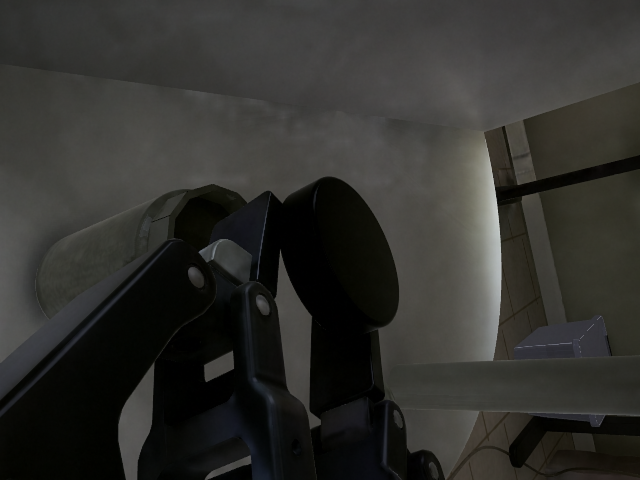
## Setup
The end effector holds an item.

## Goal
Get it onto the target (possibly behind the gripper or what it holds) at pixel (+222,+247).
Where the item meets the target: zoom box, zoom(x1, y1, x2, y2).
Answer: zoom(110, 120, 420, 430)
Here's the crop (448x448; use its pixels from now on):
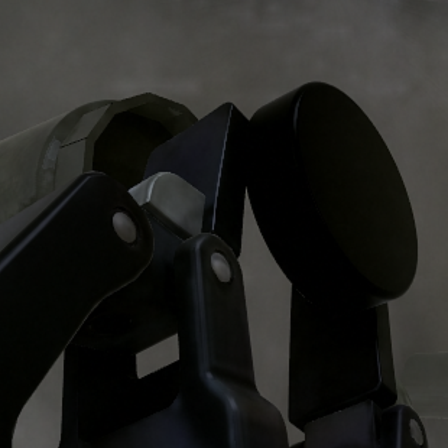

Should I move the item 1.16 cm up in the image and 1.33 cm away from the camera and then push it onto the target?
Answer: Not yet. That move goes the wrong way. Tilt the item's rear end 10 deg down in the image and 12 deg towards the camera, pivoting on its leading end. Move the item 1.16 cm up in the image and 1.33 cm towards the camera. Then guide it straight on.

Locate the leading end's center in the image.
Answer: (313, 206)

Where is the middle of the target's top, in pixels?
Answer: (162, 184)

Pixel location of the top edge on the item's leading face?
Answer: (271, 103)

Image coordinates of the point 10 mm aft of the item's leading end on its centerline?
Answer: (354, 189)

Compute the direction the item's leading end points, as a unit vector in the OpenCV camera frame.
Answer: [-0.81, 0.37, 0.46]

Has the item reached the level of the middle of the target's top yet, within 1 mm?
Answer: No

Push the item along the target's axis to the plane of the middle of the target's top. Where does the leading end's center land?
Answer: (219, 225)
